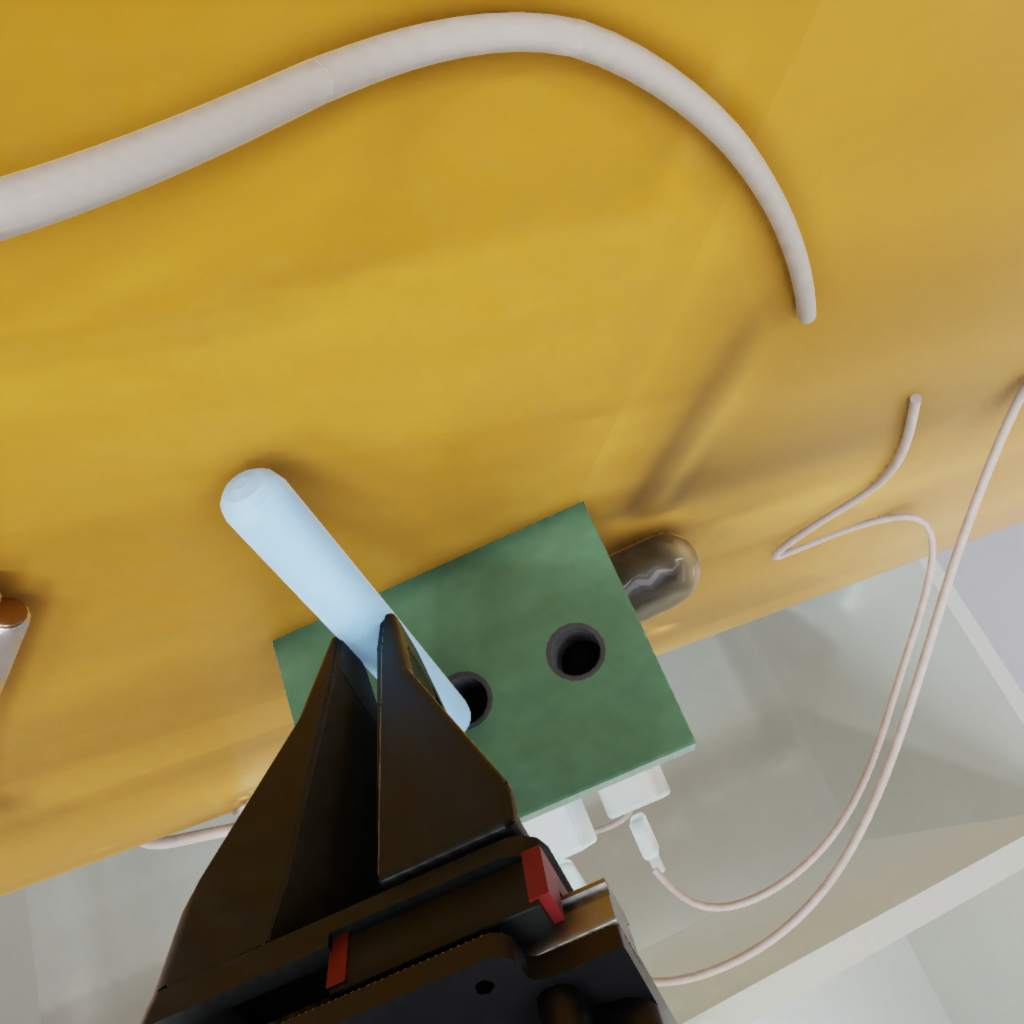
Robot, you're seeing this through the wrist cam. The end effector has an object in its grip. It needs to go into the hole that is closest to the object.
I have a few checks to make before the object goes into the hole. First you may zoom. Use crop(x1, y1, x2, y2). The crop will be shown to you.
crop(380, 650, 530, 800)
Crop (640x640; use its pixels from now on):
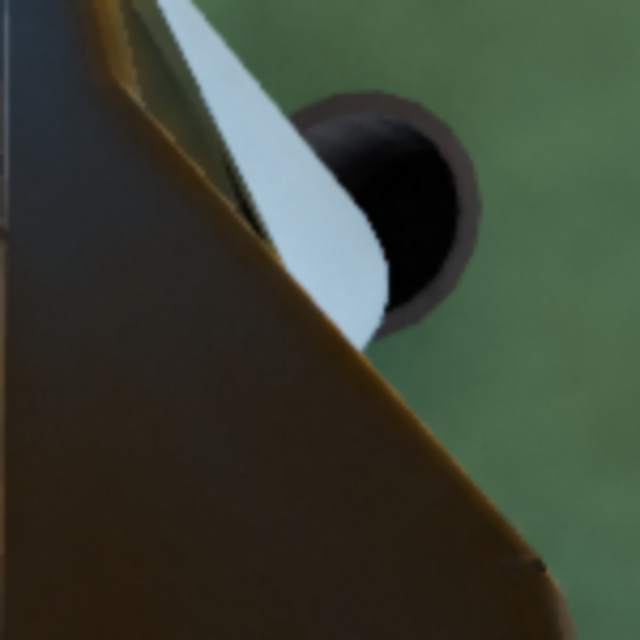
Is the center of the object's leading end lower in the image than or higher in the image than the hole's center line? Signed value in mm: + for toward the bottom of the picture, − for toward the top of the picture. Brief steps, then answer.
Leading end at (307, 308), hole at (356, 215)
Gap along the axis ≈ 5.4 mm
Pushed straight in, it lands at (329, 314)
Its miss has a component of 103.0 px toward the bottom of the picture
Scale that way ≈ 15.19 px/mm
Offset = 103.0 / 15.19 = 6.8 mm
Answer: 6.8
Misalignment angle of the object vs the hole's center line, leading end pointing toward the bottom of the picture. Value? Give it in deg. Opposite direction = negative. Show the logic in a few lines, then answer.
Leading end at (307, 308)
10 mm back along its center line: (247, 240)
If it were straight, that would be at (263, 295)
The difference has a component of 47.2 px toward the top of the picture
At about 16.25 px/mm, that's 47.2 / 16.25 = 2.9 mm
Its back end leans asin(2.9 / 10) = 17° that way, so its leading end points toward the bottom of the picture
Answer: 17
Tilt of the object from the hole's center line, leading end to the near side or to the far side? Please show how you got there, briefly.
Leading end at (307, 308)
10 mm back along its center line: (247, 240)
If it were straight, that would be at (263, 295)
The difference has a component of 37.2 px to the far side
At about 14.92 px/mm, that's 37.2 / 14.92 = 2.5 mm
Its back end leans asin(2.5 / 10) = 14° that way, so its leading end points to the near side
Answer: Near side
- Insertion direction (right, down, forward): [0.20, 0.33, 0.92]
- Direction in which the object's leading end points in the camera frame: [0.33, 0.63, 0.71]
